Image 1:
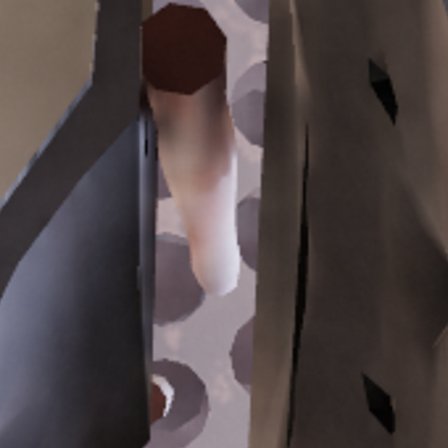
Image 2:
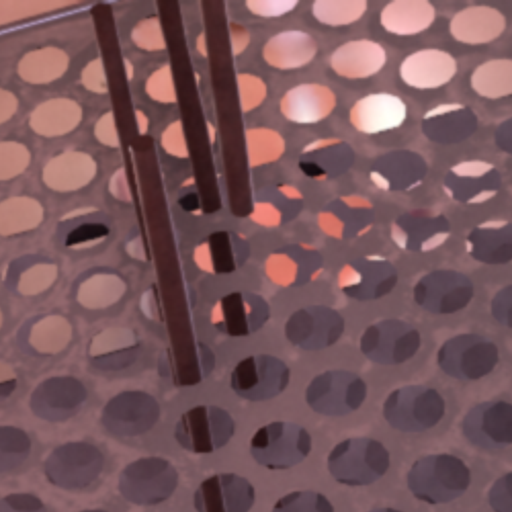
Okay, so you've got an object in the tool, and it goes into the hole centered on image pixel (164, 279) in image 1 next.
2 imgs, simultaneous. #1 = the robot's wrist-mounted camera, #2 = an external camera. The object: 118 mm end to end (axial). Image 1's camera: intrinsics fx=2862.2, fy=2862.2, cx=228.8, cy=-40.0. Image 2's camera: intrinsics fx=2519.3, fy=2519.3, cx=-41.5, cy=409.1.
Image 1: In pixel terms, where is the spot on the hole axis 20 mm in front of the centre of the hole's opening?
[163, 278]

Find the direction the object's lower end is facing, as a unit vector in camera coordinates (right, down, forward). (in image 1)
[0.01, 0.18, 0.98]

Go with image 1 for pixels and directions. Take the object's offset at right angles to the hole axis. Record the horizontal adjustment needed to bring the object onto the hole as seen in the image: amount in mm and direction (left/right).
4 mm left

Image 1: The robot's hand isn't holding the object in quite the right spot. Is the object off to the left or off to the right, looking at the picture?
It's off to the right.

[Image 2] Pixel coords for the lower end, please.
[242, 208]

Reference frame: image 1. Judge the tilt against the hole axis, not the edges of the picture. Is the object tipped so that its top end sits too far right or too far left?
left

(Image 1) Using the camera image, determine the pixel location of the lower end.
[218, 275]

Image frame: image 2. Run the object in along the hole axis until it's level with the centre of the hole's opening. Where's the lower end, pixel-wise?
[264, 327]

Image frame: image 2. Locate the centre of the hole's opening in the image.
[240, 314]

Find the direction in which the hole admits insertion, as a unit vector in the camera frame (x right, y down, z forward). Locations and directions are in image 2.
[0.21, 0.61, 0.76]

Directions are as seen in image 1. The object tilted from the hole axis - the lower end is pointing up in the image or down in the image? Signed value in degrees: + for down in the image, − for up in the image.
4

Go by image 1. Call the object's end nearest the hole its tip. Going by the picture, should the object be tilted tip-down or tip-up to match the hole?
tip-up

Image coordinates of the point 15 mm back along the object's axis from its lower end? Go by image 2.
[230, 122]

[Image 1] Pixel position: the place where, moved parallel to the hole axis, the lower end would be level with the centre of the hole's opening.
[213, 276]

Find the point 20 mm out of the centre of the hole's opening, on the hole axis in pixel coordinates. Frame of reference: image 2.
[221, 217]
